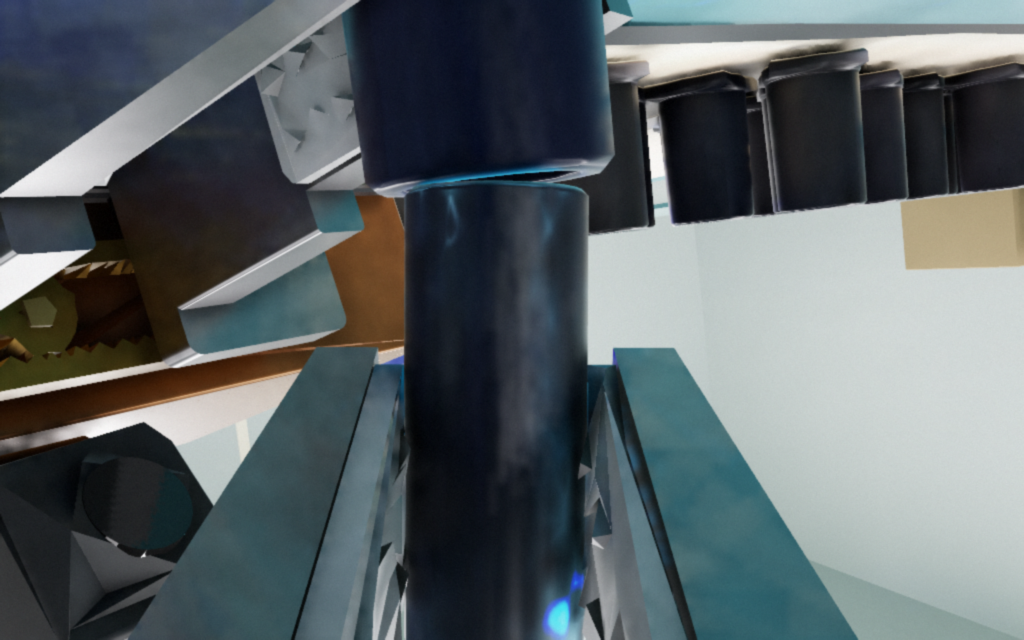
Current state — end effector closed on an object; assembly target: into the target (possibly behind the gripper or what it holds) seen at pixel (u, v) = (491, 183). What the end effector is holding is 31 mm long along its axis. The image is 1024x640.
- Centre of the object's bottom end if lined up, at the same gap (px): (493, 197)
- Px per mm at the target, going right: 13.0
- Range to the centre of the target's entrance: 7.5 cm

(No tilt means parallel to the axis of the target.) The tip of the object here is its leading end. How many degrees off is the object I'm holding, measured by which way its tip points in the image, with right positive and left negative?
6.7°
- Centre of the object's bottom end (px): (496, 190)

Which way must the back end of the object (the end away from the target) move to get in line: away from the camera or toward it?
Away from the camera

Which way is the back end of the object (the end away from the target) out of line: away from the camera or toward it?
Toward it

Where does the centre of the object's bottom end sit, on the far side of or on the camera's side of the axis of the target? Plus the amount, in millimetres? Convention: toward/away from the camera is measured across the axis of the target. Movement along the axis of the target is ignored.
8.6 mm to the camera's side

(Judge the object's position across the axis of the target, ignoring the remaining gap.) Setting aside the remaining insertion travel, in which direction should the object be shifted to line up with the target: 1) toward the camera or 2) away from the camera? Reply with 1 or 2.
2
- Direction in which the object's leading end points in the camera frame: [0.00, -1.00, -0.03]
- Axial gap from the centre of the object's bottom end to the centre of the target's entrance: 1.1 mm
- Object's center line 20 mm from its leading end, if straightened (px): (529, 476)
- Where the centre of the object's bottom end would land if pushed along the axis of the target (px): (495, 174)
